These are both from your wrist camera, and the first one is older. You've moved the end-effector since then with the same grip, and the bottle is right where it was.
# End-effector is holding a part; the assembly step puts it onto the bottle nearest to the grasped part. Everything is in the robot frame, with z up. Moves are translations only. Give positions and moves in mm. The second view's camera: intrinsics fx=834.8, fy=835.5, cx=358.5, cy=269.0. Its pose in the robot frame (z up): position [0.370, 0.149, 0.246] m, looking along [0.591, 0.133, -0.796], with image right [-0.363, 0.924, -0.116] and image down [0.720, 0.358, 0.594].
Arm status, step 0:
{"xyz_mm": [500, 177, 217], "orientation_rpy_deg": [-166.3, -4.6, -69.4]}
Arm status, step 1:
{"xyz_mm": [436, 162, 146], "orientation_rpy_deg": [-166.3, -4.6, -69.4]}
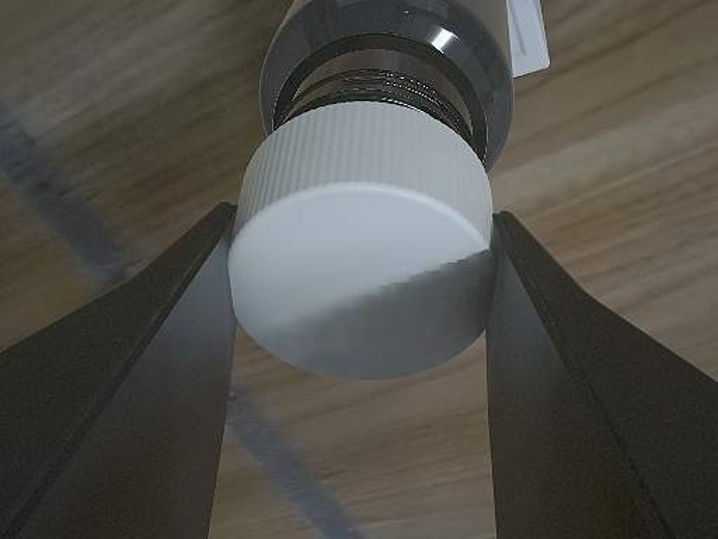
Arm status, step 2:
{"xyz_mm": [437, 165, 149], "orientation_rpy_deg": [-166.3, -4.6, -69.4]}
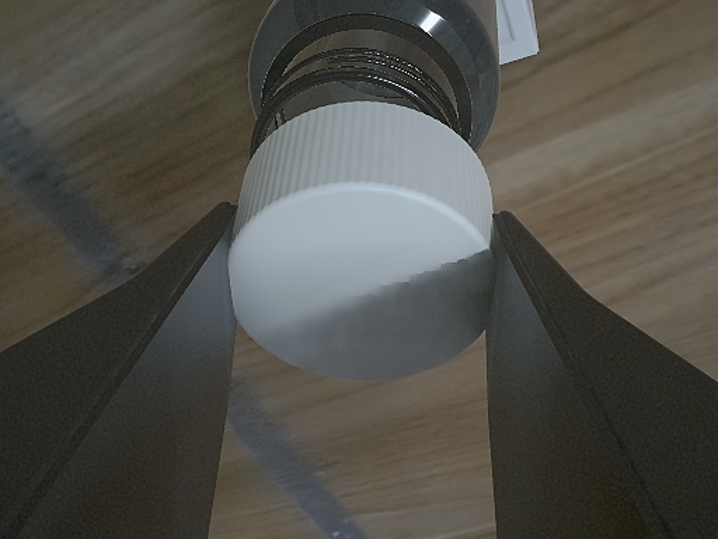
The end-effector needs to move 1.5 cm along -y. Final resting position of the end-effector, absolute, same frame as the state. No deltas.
[437, 150, 149]

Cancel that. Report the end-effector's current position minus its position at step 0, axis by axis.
[-63, -12, -68]
